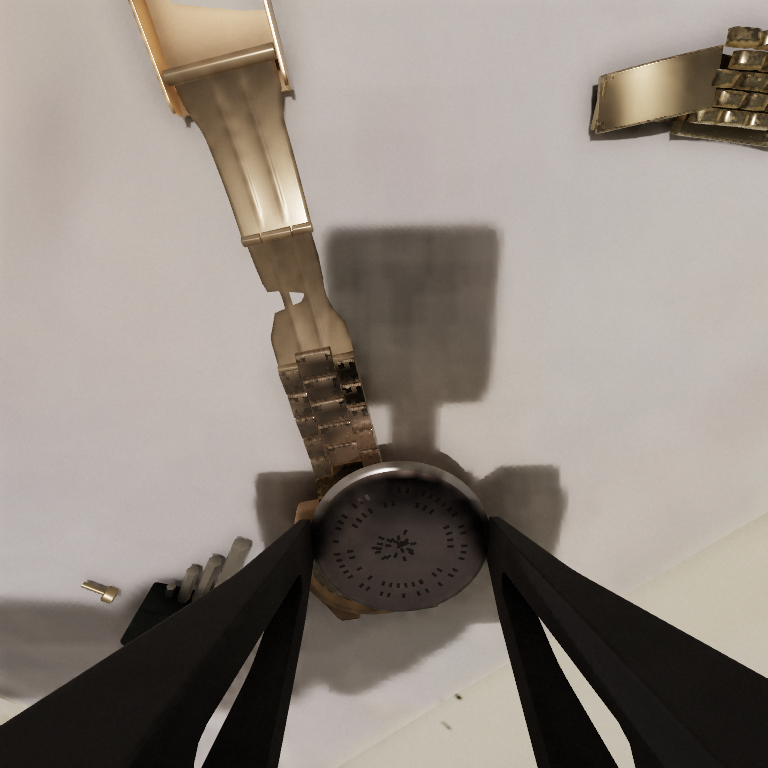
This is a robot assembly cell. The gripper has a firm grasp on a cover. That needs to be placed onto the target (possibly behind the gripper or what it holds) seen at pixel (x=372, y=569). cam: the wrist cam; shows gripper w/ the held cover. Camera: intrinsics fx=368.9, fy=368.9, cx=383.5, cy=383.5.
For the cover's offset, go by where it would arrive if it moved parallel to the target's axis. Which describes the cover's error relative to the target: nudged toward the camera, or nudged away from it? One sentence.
It's nudged toward the camera.
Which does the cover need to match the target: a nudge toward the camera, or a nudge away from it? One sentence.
It needs a nudge away from the camera.
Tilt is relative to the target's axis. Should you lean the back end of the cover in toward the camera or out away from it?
away
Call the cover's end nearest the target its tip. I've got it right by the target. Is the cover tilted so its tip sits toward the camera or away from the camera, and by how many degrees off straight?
Tip away from the camera, 8°
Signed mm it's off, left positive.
-9 mm
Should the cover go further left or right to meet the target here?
left
